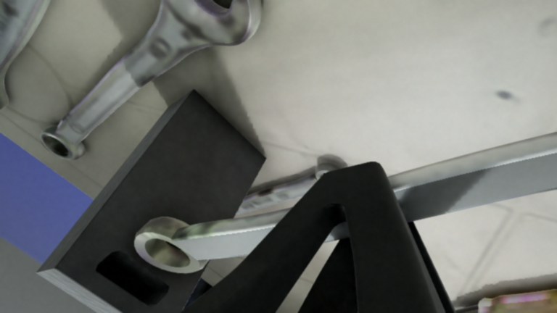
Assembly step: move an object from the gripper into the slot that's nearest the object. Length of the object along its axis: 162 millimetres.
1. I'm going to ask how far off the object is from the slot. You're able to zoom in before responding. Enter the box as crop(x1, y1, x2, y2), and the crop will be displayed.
crop(10, 13, 310, 313)
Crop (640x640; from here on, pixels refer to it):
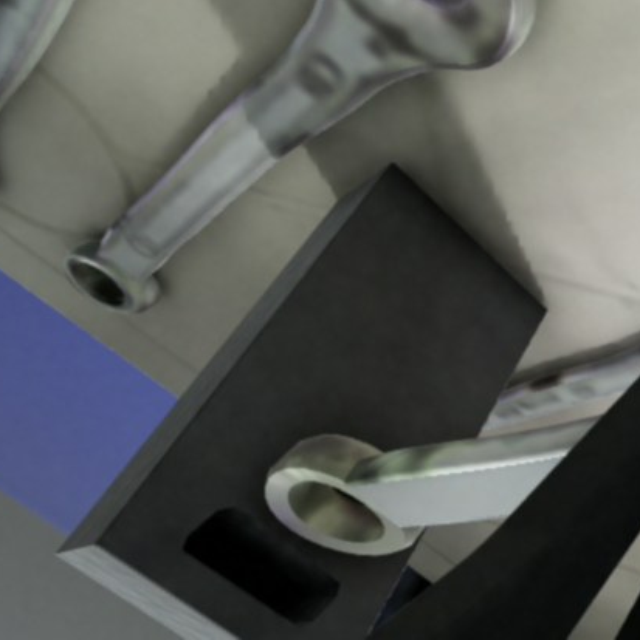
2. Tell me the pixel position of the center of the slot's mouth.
[266, 565]
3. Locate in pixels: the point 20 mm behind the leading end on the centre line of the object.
[390, 484]
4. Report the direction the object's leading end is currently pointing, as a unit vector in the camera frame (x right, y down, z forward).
[-0.83, 0.25, 0.49]
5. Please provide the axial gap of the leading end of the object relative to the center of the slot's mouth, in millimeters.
7.3
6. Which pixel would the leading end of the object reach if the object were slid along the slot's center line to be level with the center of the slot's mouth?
[273, 510]
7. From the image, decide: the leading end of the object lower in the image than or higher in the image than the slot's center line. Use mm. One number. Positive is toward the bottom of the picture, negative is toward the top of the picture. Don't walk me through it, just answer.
-8.1
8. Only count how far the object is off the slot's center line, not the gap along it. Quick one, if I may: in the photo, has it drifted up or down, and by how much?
Up, 8.1 mm
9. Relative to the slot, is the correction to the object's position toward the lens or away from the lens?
Toward the lens
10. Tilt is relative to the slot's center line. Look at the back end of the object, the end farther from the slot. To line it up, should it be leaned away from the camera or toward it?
Toward it
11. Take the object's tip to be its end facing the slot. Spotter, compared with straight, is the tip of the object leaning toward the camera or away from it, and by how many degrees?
Toward the camera, 18°
